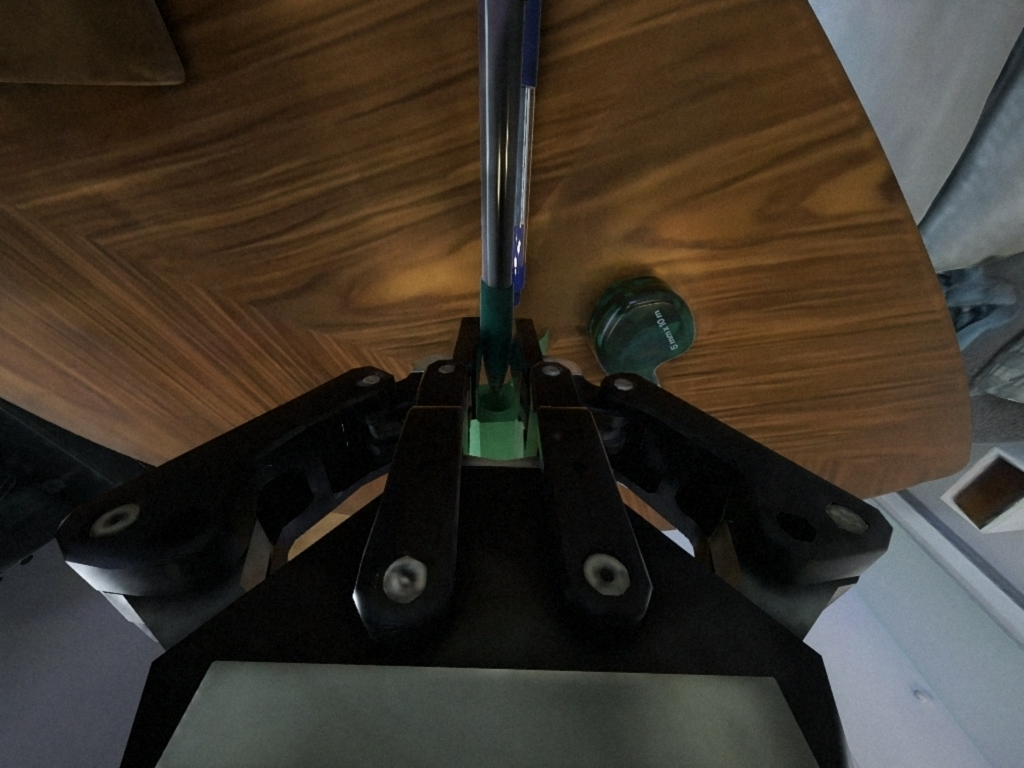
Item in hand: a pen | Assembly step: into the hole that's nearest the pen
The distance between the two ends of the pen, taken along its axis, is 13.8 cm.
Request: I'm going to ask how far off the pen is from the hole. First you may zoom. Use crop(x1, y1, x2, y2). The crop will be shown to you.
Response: crop(430, 300, 560, 430)
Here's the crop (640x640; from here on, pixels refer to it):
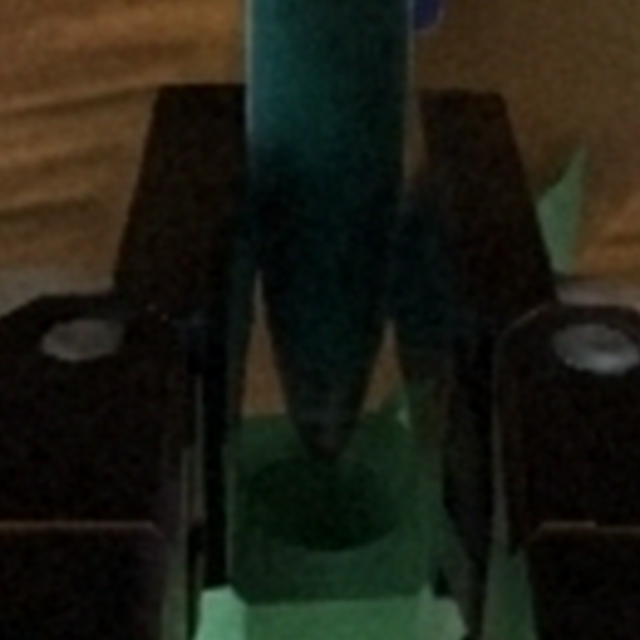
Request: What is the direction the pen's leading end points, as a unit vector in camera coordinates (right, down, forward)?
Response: [-0.05, 0.69, 0.72]
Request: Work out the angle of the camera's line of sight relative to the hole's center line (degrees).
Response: 48°
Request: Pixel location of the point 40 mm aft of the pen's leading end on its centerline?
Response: [332, 59]
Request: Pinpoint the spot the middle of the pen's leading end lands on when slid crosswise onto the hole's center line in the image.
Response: [321, 488]
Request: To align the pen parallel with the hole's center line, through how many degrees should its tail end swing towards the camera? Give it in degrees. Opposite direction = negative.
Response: -7
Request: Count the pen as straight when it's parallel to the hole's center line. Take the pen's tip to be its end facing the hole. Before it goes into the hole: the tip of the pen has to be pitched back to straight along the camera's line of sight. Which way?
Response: Toward the lens
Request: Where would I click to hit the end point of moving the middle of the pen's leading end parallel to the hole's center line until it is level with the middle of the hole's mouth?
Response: [322, 465]
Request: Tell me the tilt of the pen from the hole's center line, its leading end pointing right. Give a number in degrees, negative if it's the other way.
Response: -1
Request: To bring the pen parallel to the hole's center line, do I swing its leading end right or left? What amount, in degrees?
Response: right, 1°
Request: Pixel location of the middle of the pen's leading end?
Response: [322, 452]
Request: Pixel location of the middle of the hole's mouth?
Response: [321, 501]
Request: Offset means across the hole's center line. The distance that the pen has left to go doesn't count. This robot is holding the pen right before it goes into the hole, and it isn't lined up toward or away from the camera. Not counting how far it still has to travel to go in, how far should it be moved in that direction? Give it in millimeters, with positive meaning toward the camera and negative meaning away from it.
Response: +4.6 mm
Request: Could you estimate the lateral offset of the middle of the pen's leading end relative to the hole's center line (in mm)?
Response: 4.6 mm
